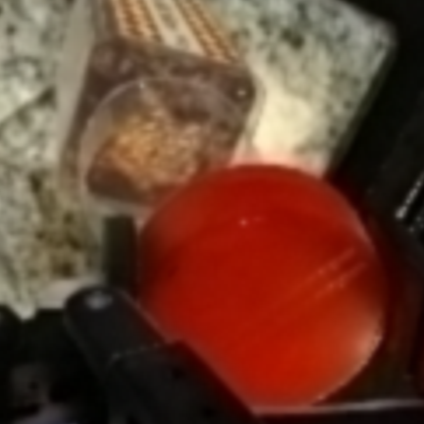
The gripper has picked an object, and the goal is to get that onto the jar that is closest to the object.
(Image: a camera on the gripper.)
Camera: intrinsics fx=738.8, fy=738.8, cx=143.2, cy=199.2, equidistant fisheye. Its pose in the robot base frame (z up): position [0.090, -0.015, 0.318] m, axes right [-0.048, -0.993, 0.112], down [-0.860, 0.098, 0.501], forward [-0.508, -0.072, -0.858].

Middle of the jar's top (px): [175, 194]
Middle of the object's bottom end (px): [249, 273]
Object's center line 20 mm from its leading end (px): [264, 323]
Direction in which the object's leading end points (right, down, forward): [-0.04, -0.45, 0.89]
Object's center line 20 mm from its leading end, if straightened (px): [270, 327]
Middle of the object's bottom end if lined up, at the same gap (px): [198, 273]
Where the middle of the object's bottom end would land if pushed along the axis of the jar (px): [218, 195]
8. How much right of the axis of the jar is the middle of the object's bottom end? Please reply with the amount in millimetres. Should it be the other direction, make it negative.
11
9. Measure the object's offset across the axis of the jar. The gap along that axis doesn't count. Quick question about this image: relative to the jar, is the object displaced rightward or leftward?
It's displaced rightward.
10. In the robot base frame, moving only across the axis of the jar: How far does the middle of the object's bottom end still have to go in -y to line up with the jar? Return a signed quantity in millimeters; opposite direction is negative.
-12
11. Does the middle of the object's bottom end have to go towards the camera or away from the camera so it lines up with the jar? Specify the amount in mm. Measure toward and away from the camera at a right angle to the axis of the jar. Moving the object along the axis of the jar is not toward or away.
Towards, 5 mm
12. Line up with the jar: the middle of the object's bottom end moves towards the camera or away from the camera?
Towards
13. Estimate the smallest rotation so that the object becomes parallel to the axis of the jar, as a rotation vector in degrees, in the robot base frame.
[4, -3, 0]
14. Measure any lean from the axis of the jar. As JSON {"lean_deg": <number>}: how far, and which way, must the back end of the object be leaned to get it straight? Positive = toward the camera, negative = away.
{"lean_deg": -4}
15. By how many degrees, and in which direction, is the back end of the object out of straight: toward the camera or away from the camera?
4°, toward the camera
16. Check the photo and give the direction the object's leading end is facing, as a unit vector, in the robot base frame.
[-0.06, -0.07, -1.00]
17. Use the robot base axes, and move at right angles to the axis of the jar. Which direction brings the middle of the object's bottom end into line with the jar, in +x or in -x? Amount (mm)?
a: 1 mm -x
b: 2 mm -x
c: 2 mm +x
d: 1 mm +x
c
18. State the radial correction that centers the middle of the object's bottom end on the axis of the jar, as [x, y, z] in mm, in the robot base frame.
[1.7, 12.1, 0.0]
